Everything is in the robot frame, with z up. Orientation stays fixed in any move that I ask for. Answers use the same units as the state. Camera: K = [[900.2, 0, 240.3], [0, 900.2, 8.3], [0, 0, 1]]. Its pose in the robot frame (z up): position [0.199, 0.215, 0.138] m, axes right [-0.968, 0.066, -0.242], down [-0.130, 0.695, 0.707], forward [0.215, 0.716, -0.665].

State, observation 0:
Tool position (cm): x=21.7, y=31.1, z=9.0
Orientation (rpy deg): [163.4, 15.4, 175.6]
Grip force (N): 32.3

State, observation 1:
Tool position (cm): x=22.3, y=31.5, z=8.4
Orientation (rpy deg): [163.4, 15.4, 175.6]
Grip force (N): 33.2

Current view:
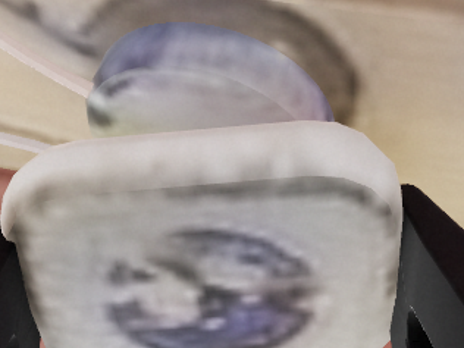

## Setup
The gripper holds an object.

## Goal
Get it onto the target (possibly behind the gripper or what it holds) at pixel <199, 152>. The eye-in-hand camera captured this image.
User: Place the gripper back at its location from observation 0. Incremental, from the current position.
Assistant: x=-0.6, y=-0.4, z=0.6
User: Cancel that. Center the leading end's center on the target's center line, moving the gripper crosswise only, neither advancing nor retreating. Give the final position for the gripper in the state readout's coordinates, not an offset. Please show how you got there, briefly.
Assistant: Now at x=22.3, y=31.5, z=8.4
Move by x=0.6, y=0.4, z=0.0
x: 22.3 + 0.6 = 22.9
y: 31.5 + 0.4 = 31.9
z: 8.4 + 0.0 = 8.4
So: x=22.9, y=31.9, z=8.4
